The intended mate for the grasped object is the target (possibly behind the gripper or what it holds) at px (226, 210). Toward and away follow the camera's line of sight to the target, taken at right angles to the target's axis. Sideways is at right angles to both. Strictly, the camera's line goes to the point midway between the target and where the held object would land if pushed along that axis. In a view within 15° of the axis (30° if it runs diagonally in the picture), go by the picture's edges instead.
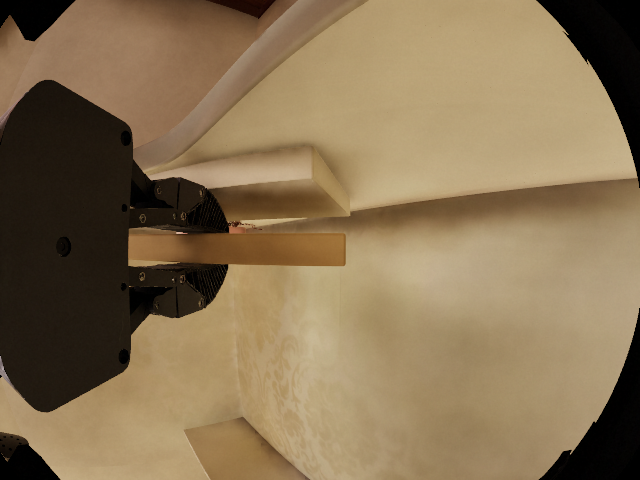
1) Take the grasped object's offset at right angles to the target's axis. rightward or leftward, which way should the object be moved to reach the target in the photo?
leftward
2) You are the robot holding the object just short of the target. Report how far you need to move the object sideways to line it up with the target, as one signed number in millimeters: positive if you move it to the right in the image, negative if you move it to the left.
-2.0 mm
